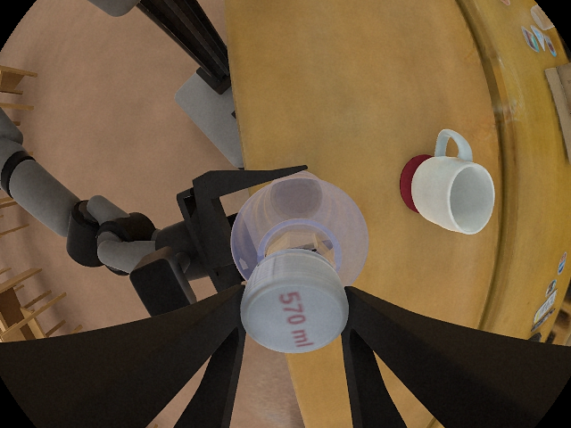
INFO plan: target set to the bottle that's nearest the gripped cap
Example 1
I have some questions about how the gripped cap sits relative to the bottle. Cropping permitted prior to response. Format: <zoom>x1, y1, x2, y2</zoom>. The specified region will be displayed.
<zoom>220, 210, 360, 350</zoom>
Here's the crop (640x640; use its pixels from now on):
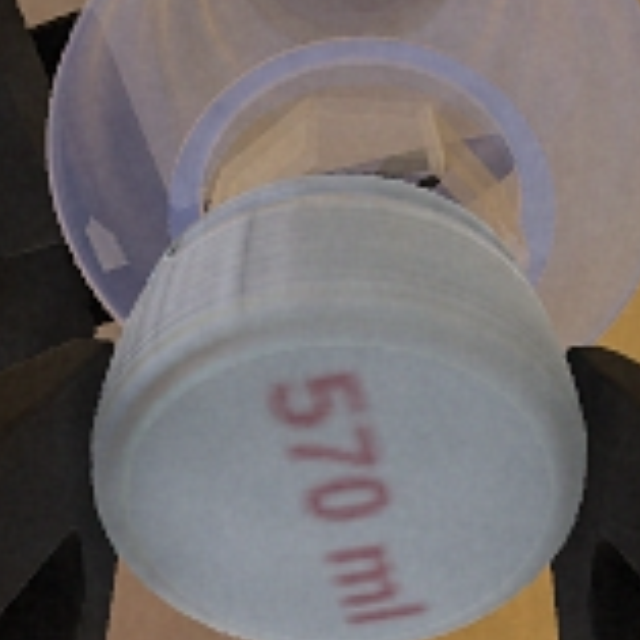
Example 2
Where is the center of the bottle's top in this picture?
[361, 307]
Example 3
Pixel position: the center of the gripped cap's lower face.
[337, 350]
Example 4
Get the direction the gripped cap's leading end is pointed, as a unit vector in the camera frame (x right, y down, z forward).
[0.02, -0.29, 0.96]
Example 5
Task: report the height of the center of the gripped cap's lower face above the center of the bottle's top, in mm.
1.9 mm
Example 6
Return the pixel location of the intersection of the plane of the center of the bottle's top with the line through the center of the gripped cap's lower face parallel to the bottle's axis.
[337, 338]
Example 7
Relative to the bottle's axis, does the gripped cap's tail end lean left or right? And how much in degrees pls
right, 1°
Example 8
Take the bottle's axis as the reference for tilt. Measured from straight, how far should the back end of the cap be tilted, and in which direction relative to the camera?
5°, toward the camera
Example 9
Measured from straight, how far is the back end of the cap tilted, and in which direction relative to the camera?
5°, away from the camera
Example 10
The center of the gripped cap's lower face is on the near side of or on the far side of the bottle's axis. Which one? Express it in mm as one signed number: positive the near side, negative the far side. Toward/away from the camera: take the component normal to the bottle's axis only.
-2.9
